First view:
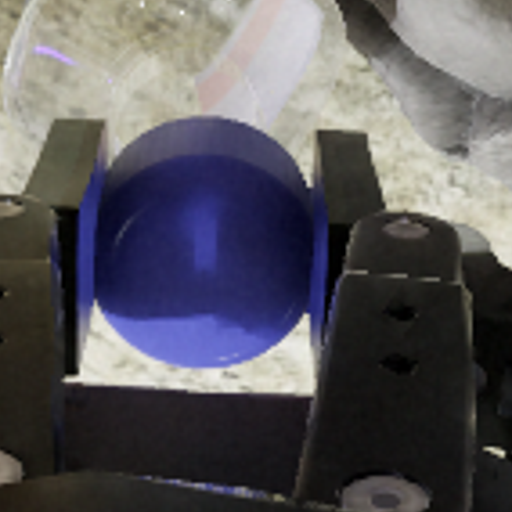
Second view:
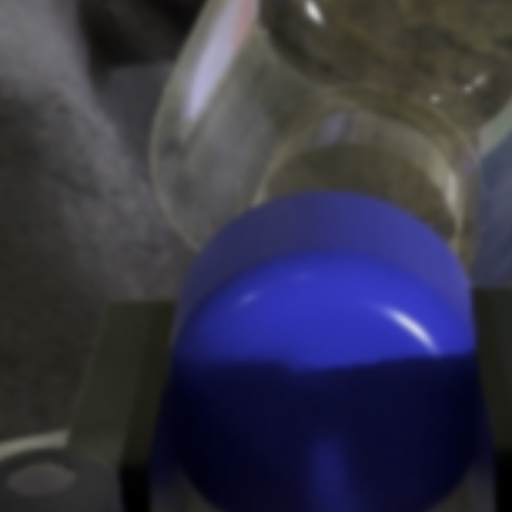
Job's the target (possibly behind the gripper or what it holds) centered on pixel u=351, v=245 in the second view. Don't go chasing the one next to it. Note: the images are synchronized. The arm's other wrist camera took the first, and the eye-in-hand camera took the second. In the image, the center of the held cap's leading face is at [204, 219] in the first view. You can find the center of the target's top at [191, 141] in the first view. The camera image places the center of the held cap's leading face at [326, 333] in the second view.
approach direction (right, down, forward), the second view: [0.12, -0.34, 0.93]
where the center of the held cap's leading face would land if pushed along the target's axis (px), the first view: [190, 151]
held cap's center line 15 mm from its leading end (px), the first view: [203, 261]
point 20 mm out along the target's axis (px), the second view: [336, 309]
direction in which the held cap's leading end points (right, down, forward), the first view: [0.05, -0.20, 0.98]

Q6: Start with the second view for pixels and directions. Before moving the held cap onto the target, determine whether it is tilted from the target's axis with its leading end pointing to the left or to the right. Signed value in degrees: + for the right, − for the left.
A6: -5

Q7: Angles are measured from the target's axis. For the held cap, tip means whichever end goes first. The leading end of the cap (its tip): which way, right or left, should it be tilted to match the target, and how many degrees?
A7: Right, 5°

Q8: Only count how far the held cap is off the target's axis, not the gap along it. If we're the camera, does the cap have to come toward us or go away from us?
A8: away from us

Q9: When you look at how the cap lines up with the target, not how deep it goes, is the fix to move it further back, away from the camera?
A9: Yes
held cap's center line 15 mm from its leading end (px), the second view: [324, 397]
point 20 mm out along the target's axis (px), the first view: [199, 183]
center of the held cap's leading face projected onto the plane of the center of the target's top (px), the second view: [350, 231]

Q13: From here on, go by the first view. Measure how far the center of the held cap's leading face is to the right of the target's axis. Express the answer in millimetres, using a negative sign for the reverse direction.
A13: -0.3
